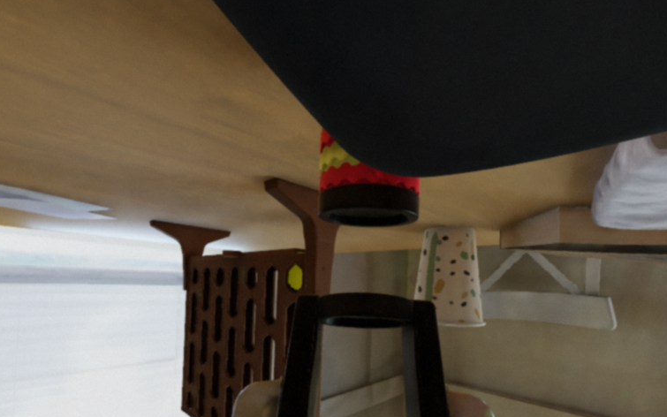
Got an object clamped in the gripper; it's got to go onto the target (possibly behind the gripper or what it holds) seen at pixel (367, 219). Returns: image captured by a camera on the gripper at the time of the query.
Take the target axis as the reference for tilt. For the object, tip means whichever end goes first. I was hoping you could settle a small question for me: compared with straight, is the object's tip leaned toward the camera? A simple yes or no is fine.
No
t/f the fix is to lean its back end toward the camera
false
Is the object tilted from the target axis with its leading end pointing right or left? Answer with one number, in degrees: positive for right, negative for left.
-0.5
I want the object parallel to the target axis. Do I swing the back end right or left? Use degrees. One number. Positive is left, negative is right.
0.5
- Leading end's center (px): (364, 302)
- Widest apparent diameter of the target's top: 100 px
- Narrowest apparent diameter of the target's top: 20 px
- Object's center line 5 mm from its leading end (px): (363, 318)
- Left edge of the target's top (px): (317, 217)
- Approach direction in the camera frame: [0.04, -1.00, 0.02]
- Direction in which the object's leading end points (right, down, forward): [0.04, -0.97, 0.25]
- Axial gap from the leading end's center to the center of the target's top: 27 mm
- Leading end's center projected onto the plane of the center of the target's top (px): (367, 218)
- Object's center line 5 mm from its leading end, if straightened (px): (363, 318)
